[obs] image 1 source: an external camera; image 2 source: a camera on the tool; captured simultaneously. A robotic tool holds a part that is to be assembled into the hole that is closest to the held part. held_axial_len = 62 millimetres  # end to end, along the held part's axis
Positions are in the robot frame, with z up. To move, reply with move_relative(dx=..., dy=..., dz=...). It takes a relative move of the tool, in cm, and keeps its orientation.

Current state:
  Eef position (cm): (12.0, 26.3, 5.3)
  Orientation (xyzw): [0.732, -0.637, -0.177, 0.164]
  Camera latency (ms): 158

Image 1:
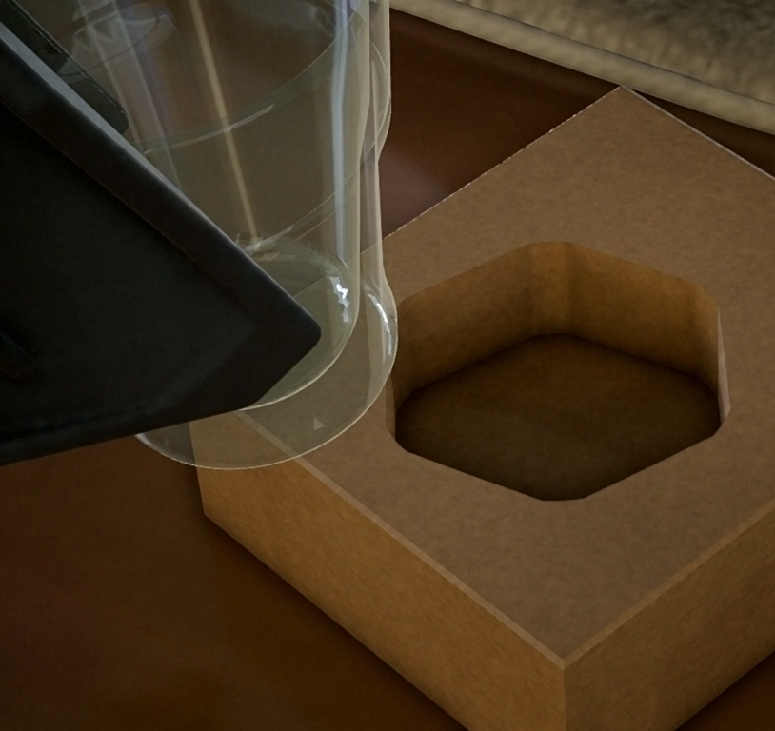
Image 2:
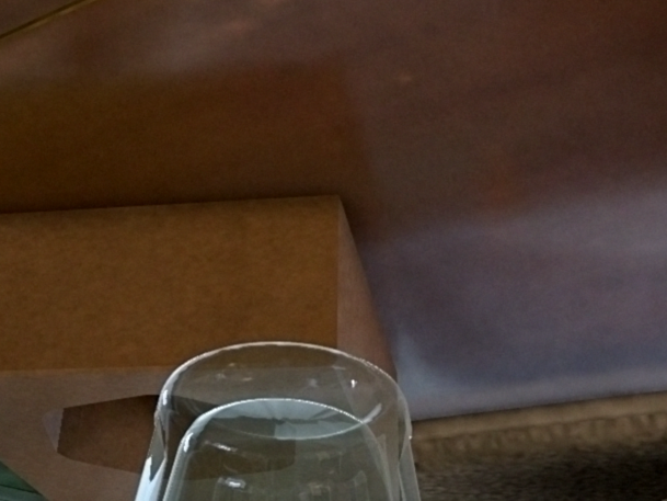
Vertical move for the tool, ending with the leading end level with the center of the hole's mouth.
move_relative(dx=0.0, dy=0.0, dz=-0.2)
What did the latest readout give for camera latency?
158 ms
